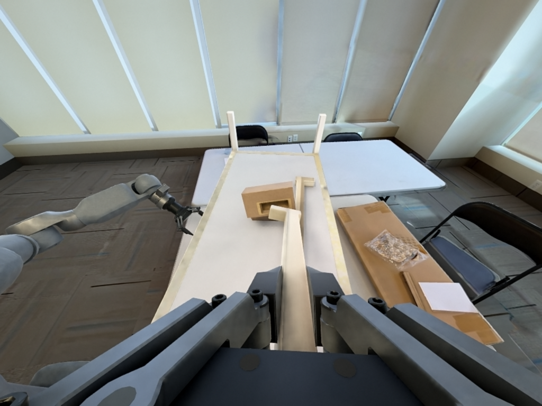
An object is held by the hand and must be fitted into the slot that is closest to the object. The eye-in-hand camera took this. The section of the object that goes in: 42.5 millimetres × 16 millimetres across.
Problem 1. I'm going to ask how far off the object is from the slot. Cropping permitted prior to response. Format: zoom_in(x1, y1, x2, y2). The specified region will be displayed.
zoom_in(200, 180, 370, 350)
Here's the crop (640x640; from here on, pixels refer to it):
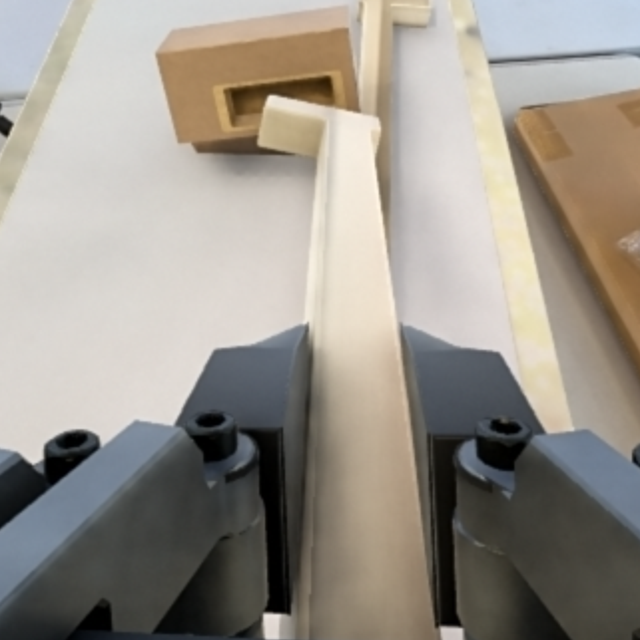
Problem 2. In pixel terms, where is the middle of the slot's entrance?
(279, 102)
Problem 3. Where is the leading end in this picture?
(319, 124)
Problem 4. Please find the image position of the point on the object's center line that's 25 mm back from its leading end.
(317, 147)
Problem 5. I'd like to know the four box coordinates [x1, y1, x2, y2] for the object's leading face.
[261, 93, 379, 155]
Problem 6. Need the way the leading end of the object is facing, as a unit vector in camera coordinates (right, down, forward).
[0.10, -0.26, 0.96]
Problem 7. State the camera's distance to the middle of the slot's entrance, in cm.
27.9 cm
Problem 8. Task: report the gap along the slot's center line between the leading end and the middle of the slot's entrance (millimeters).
19.3
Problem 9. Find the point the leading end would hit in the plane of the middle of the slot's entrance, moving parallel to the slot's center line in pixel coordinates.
(321, 103)
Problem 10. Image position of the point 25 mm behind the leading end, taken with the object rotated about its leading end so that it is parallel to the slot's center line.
(316, 156)
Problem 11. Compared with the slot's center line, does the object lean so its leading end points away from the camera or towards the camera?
Away
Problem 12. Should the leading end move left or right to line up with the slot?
Left
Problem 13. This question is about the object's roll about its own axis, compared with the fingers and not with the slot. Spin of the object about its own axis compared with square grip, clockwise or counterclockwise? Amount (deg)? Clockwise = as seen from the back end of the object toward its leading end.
15° clockwise
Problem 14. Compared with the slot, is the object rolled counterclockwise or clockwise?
Clockwise
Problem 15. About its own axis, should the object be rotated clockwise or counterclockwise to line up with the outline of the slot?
Counterclockwise
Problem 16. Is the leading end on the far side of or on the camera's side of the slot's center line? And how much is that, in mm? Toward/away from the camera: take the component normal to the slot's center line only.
2.1 mm to the camera's side
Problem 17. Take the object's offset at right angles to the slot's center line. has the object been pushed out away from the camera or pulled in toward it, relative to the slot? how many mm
pulled in toward the camera, 2.1 mm
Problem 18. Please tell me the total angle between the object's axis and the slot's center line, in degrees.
8
